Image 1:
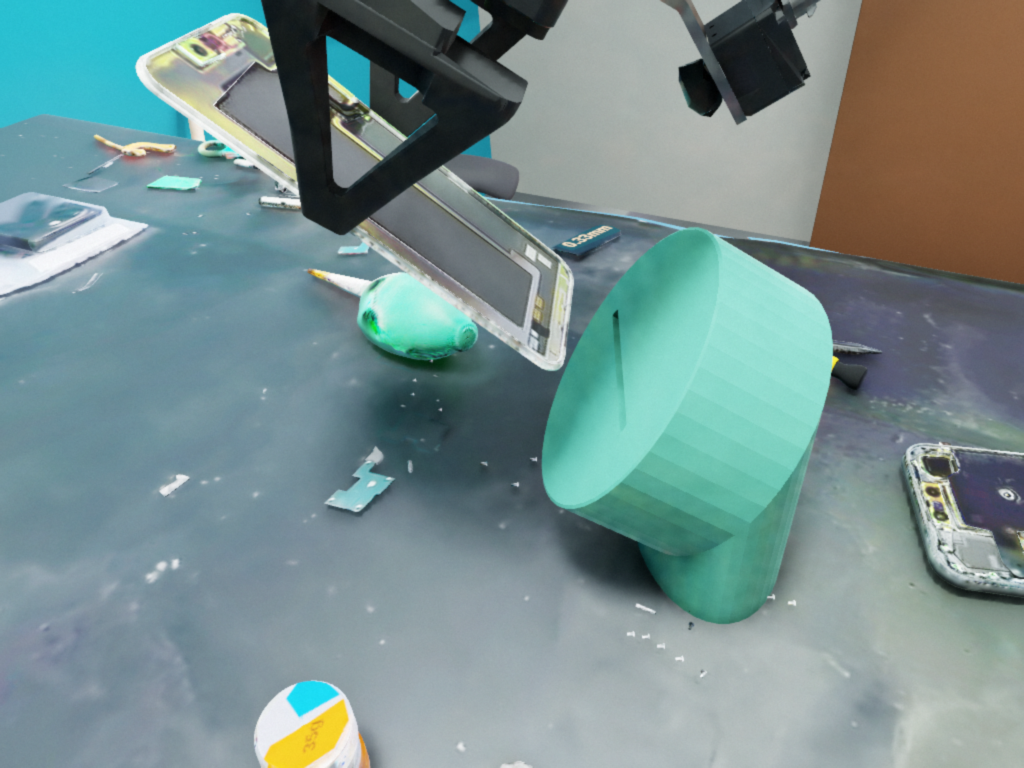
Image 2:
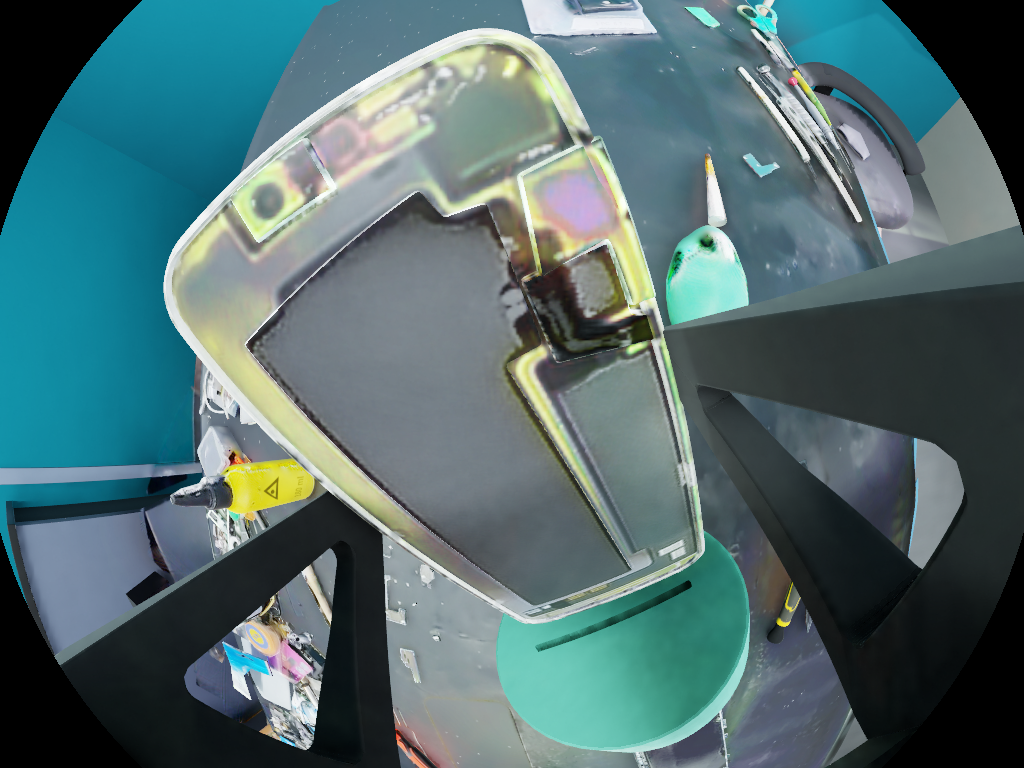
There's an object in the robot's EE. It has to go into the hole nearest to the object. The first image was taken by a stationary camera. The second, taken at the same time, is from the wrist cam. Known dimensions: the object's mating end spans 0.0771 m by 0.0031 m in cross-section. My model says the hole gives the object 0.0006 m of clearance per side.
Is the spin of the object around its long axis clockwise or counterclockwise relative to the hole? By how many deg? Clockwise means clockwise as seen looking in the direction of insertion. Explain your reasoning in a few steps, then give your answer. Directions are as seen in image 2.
Across its leading end, its midline runs from [545, 620] to [686, 565]
Matched to the hole, that would run from [545, 623] to [685, 563]
So it's rolled about 2° clockwise
=> Clockwise, 2 deg
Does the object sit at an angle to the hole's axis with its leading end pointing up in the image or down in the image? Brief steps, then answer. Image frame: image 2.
Leading end at [615, 596]
50 mm back along its center line: [578, 549]
If it were straight, that would be at [566, 531]
The difference has a component of 19.8 px down in the image
At about 2.56 px/mm, that's 19.8 / 2.56 = 7.7 mm
Its back end leans asin(7.7 / 50) = 9° that way, so its leading end points up in the image
=> Up
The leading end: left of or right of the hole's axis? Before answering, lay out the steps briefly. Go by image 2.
Leading end at [615, 596], hole at [612, 620]
Gap along the axis ≈ 24.8 mm
Pushed straight in, it lands at [631, 617]
Its miss has a component of 19.5 px right
Scale that way ≈ 2.2 px/mm
Offset = 19.5 / 2.2 = 8.9 mm
=> Right
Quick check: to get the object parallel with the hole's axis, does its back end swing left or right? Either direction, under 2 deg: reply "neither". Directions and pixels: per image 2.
Left
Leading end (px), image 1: [569, 321]
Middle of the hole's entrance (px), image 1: [618, 364]
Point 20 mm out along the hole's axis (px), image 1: [576, 342]
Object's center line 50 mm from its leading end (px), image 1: [469, 244]
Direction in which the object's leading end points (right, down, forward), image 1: [0.78, 0.55, 0.31]
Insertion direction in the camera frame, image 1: [0.87, 0.42, 0.25]
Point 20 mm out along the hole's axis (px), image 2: [598, 605]
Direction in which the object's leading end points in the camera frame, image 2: [0.43, 0.73, 0.54]
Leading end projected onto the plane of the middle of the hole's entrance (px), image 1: [621, 348]
